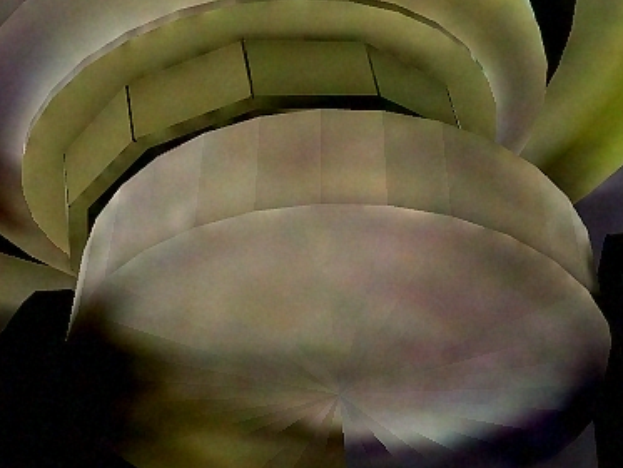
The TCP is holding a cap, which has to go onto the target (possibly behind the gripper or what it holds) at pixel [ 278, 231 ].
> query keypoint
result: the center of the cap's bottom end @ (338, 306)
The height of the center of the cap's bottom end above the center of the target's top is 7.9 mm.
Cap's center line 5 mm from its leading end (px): (338, 357)
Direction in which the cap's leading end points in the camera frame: [-0.01, -0.80, 0.61]
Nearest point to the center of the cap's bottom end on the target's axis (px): (295, 314)
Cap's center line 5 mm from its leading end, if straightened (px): (350, 362)
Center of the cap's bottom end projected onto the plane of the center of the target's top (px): (320, 223)
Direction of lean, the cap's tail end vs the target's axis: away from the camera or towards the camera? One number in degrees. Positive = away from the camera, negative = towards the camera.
-12
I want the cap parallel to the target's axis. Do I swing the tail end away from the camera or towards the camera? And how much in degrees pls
Away, 12°
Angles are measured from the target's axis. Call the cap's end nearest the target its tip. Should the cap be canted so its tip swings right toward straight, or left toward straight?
Left
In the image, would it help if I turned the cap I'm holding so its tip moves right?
No
